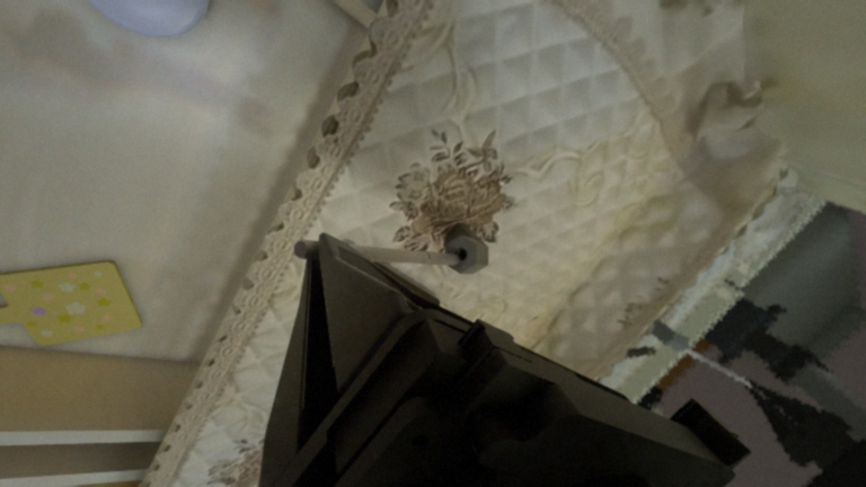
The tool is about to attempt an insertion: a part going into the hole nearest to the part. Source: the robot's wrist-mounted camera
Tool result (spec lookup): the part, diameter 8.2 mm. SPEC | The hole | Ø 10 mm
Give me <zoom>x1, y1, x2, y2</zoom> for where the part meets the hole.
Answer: <zoom>400, 190, 520, 310</zoom>
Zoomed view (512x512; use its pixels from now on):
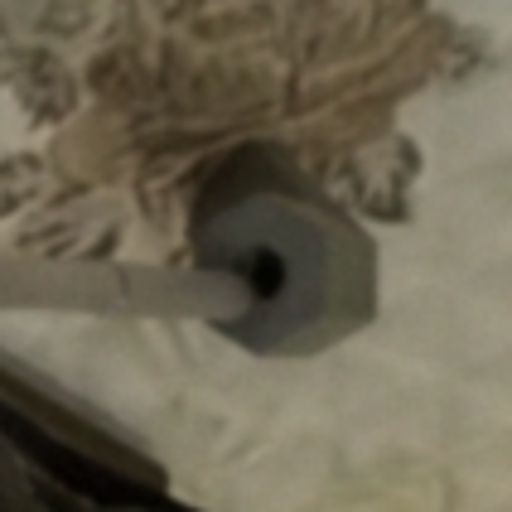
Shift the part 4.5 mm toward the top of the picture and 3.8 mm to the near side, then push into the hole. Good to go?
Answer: Yes. It's already straight, so go ahead.
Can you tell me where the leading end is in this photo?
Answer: (228, 296)
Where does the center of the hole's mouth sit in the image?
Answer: (257, 273)
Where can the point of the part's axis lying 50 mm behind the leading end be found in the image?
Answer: (100, 287)
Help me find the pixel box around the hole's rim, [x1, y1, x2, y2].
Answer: [230, 244, 284, 302]
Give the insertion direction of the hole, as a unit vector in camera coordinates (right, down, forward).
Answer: [0.42, 0.07, 0.91]
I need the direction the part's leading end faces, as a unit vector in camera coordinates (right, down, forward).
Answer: [0.41, 0.07, 0.91]
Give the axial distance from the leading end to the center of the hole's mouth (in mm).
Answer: 2.6 mm
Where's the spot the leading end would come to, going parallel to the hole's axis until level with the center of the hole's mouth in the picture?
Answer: (233, 297)
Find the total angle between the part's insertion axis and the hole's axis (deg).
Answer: 0°
